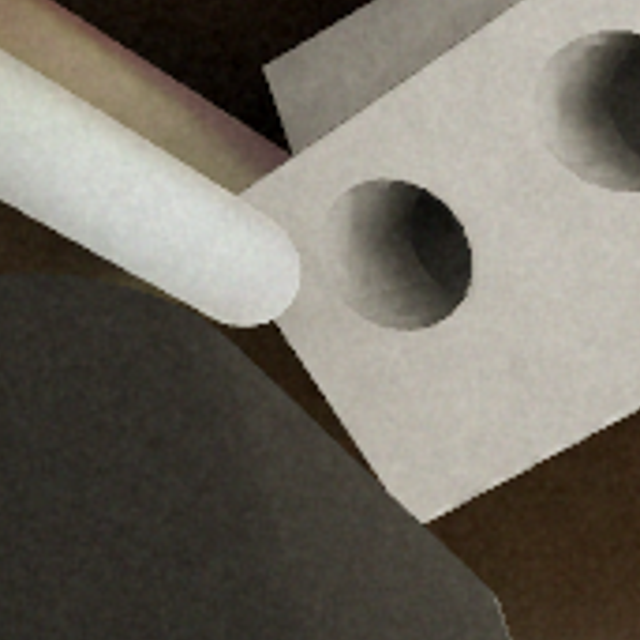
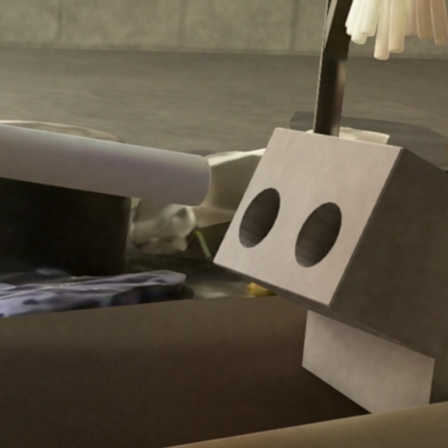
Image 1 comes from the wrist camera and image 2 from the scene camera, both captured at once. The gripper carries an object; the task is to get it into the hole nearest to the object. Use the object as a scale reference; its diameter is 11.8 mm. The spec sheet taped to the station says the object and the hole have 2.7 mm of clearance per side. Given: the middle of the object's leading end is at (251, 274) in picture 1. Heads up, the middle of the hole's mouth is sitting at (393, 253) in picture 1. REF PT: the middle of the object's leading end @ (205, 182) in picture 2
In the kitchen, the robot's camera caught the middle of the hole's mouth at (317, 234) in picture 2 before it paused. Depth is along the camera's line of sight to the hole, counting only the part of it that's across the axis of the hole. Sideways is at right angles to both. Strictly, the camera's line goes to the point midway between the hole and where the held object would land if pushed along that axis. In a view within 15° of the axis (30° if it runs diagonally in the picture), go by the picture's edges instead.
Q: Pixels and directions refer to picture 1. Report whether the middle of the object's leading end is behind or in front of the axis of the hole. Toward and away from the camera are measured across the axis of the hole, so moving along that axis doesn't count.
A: behind
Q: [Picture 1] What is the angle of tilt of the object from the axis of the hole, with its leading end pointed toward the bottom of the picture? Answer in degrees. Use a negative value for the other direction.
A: 19
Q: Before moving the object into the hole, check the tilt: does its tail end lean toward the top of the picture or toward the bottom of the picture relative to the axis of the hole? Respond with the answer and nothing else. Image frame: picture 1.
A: up
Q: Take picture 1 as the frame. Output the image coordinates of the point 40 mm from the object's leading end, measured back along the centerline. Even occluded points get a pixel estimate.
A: (56, 157)
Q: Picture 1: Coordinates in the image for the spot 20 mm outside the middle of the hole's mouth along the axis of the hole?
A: (327, 268)
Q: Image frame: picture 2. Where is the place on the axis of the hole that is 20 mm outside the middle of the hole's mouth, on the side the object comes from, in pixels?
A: (252, 200)
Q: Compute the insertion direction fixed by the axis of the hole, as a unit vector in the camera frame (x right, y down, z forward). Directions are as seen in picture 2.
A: [0.80, 0.38, 0.47]
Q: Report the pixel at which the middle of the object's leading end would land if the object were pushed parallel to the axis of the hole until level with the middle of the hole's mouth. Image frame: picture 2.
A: (318, 241)
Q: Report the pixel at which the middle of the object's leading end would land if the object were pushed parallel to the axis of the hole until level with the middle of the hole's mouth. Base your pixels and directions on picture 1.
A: (373, 249)
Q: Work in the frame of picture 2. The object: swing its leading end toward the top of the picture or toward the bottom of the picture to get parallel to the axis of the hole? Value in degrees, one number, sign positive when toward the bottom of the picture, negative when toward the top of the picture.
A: 18
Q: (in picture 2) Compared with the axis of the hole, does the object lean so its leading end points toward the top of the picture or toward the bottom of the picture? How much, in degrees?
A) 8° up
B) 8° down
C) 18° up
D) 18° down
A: C
